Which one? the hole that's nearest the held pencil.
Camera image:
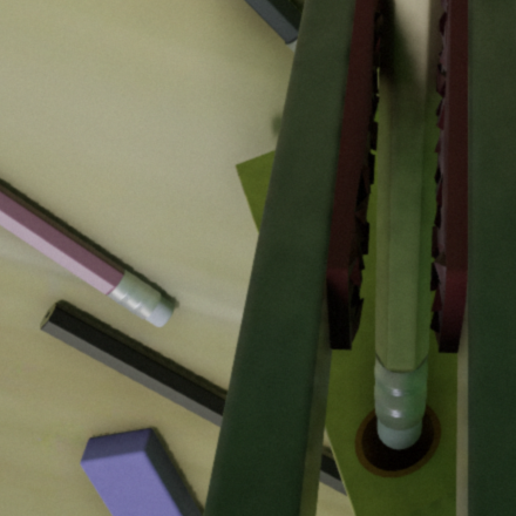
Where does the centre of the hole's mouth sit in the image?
(397, 436)

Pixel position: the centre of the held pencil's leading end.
(399, 432)

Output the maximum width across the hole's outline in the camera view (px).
76

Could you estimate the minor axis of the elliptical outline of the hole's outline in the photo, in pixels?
63

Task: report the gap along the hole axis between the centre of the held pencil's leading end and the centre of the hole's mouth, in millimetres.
0.7

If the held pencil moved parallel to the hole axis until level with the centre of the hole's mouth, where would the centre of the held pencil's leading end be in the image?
(400, 435)

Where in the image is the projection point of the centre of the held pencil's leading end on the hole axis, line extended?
(396, 433)
